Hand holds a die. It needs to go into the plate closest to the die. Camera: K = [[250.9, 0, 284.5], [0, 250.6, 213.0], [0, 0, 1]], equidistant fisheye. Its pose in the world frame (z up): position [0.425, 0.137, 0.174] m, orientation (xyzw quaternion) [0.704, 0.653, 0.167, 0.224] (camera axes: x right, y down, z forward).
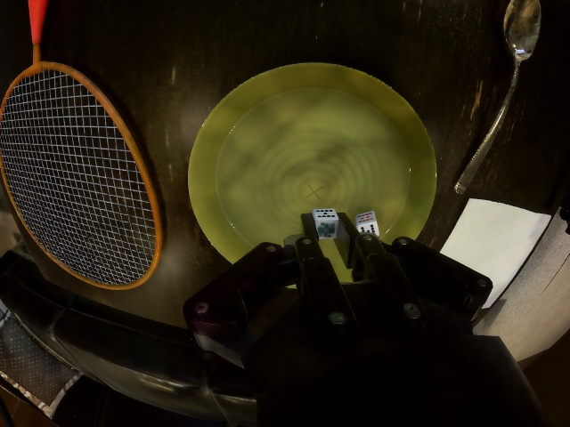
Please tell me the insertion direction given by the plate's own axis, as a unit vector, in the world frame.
[0.00, 0.00, -1.00]
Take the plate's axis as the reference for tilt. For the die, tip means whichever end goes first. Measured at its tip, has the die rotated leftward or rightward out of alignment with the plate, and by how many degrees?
Leftward, 5.3°
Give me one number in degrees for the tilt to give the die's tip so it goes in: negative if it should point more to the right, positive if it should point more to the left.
-5.3°
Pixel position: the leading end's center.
(322, 218)
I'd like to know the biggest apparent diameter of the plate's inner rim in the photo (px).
238 px
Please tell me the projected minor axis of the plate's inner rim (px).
215 px
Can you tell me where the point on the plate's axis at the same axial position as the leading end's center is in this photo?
(315, 207)
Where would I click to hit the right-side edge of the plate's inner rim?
(431, 188)
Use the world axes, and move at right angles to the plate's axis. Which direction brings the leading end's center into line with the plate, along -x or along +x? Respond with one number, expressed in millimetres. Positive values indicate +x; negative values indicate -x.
-9.1
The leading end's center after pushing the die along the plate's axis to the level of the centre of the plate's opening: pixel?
(321, 211)
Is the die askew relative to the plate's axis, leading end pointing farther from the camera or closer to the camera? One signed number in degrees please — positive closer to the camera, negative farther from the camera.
-1.4
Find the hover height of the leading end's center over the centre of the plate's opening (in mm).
9.4 mm
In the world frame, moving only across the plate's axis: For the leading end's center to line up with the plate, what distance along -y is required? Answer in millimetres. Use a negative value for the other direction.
4.5
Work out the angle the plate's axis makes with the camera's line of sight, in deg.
29.4°
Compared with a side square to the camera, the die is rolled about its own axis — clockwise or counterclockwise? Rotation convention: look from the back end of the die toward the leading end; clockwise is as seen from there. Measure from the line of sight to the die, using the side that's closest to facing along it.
Clockwise
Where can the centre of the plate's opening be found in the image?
(314, 200)
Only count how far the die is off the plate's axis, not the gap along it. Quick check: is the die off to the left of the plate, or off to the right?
It's off to the right.
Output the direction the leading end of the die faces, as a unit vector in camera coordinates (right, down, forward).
[-0.03, -0.50, 0.86]
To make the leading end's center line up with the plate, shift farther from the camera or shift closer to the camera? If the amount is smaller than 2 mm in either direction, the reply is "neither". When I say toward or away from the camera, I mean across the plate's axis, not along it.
Closer
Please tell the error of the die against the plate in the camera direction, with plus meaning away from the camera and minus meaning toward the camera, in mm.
+9.4 mm
